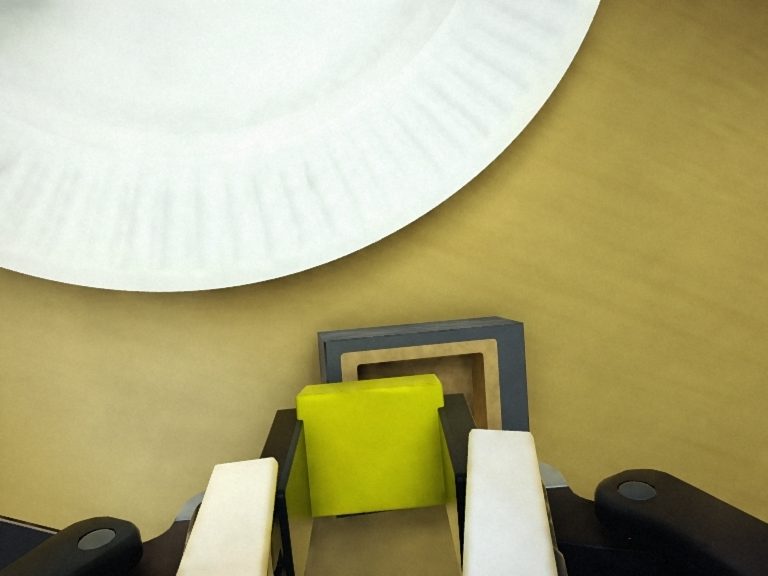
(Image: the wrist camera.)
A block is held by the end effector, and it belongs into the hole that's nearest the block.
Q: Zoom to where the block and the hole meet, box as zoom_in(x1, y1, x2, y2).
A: zoom_in(170, 116, 630, 576)
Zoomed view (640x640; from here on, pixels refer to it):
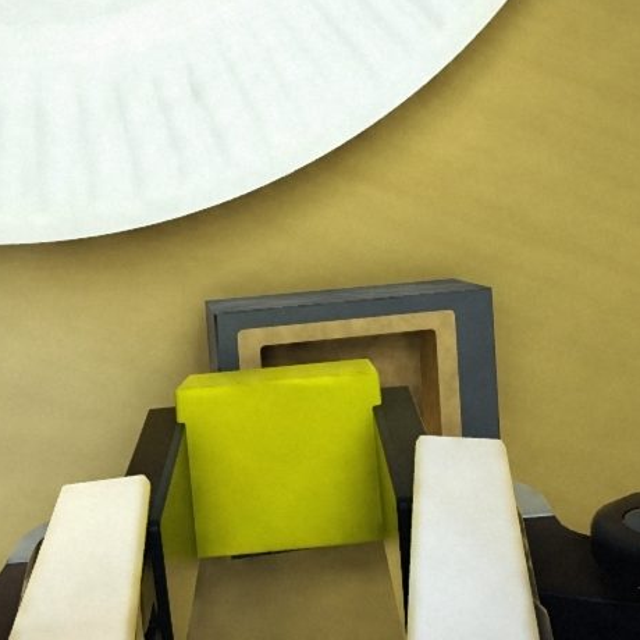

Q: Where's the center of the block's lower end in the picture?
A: (285, 442)

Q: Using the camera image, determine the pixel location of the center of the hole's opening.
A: (354, 411)

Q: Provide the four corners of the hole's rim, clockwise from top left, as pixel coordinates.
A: (259, 345), (435, 328), (444, 473), (270, 496)

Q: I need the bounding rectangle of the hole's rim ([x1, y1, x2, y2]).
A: [259, 328, 444, 496]

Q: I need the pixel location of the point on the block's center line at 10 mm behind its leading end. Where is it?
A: (284, 454)

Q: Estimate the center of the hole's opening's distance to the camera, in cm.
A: 16.1 cm

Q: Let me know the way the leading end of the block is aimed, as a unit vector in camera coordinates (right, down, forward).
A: [0.00, 0.02, 1.00]

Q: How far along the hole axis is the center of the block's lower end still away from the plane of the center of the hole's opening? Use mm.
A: 4.0 mm

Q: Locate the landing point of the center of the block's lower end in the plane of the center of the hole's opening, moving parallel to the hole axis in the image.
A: (281, 436)

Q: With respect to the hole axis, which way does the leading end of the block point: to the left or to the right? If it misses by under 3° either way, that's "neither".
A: right

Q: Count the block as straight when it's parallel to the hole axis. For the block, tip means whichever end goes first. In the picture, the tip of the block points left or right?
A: right

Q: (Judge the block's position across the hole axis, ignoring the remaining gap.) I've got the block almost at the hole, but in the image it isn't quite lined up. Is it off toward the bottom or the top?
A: bottom

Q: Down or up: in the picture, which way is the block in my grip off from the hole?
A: down

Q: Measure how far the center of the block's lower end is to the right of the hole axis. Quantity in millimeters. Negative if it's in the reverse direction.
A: -13.1

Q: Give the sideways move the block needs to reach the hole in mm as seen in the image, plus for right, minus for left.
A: +13.1 mm

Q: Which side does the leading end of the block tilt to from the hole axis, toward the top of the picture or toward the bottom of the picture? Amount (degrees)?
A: 4° down

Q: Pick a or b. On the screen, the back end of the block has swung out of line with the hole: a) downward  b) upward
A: b
